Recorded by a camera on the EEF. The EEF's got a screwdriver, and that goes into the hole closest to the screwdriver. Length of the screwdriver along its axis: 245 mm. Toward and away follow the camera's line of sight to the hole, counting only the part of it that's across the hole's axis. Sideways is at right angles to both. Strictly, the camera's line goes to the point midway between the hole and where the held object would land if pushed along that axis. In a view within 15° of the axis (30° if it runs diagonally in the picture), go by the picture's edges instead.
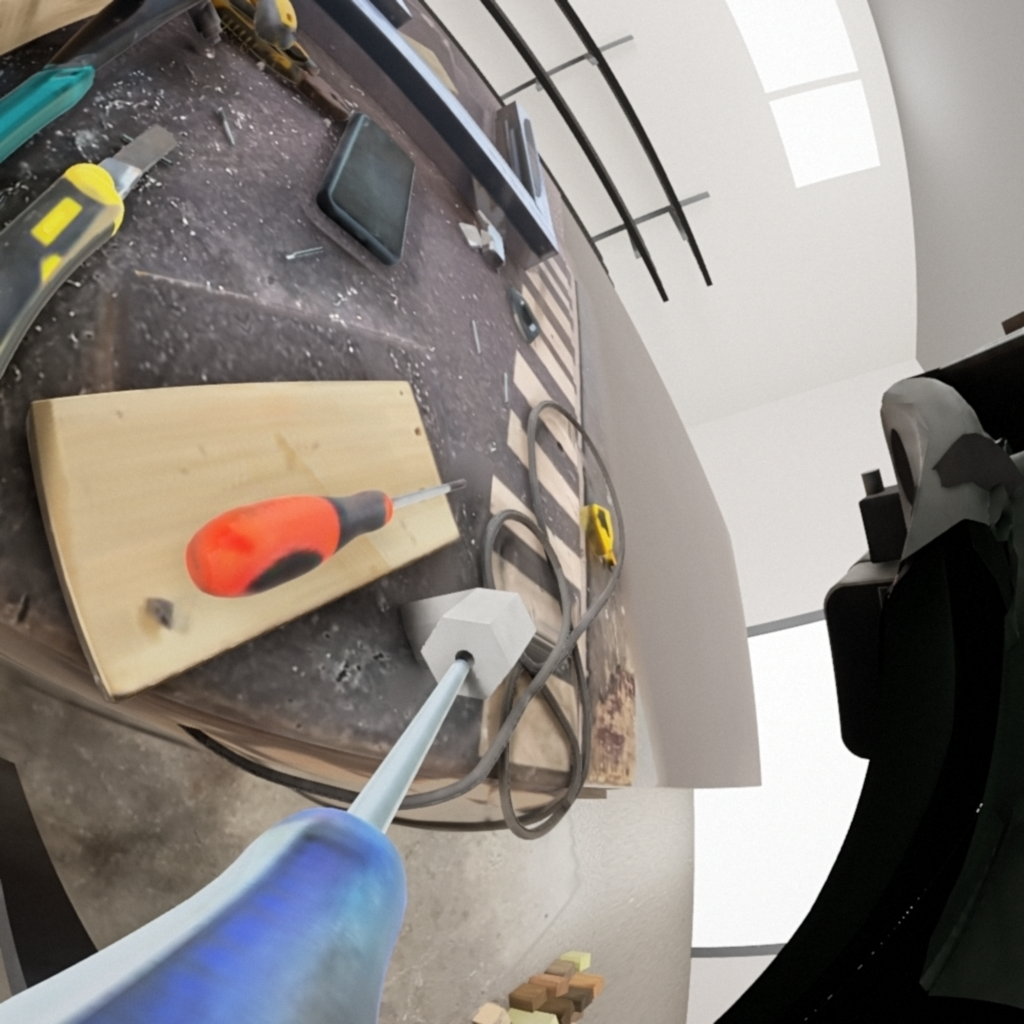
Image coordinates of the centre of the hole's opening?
(464, 659)
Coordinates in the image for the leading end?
(461, 666)
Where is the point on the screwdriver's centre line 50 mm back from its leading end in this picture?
(440, 705)
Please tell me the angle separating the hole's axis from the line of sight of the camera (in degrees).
31.2°
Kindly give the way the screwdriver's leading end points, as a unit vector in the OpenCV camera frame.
[0.03, 0.06, 1.00]
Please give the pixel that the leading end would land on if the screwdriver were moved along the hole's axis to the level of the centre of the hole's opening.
(463, 663)
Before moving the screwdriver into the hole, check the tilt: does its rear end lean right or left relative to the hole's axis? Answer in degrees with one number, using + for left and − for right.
-3.8
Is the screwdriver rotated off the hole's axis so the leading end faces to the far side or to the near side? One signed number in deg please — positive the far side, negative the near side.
+16.4
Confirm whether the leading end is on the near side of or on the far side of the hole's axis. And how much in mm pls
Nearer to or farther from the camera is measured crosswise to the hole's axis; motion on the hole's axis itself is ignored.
Far side, 2 mm
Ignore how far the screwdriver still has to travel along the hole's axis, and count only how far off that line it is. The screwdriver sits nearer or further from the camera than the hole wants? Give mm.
Further, 2 mm.
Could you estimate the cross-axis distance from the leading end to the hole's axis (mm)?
2 mm
